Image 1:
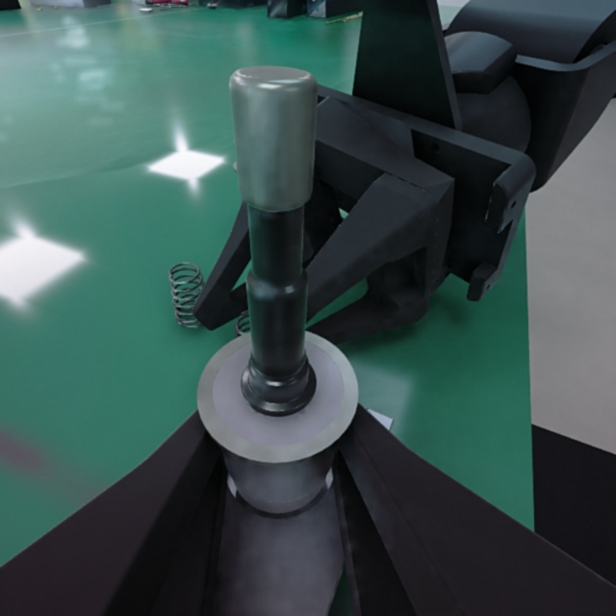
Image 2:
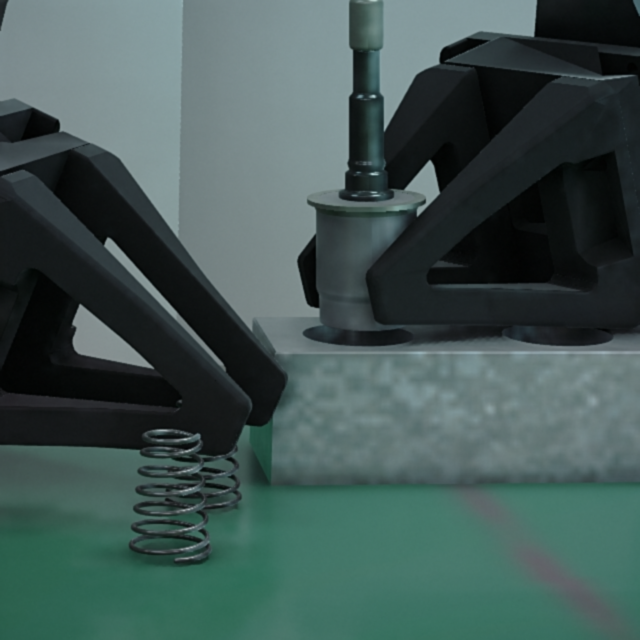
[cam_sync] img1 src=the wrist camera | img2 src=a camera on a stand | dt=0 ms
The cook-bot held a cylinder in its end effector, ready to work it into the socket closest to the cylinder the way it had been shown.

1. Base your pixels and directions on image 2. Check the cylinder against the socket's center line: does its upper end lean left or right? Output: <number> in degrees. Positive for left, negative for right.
2

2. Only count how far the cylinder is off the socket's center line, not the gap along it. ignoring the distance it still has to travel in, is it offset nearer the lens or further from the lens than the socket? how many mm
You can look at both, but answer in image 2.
further from the lens, 1.5 mm

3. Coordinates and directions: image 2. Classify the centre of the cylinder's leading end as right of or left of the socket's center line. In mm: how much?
right, 1.9 mm

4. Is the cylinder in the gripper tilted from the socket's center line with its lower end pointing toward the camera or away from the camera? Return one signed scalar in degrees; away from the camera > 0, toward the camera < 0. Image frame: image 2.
1
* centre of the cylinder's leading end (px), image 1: (280, 461)
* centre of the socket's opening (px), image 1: (280, 457)
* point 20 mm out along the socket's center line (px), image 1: (279, 419)
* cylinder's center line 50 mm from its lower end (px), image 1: (277, 318)
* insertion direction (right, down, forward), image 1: [-0.03, 0.72, 0.70]
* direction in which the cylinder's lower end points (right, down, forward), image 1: [-0.04, 0.74, 0.67]
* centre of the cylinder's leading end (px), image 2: (366, 321)
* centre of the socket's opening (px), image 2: (358, 334)
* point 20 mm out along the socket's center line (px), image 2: (361, 258)
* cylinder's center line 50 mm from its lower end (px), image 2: (366, 129)
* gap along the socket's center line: 3.3 mm
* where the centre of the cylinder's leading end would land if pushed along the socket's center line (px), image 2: (365, 333)
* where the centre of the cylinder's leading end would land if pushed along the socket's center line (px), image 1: (280, 466)
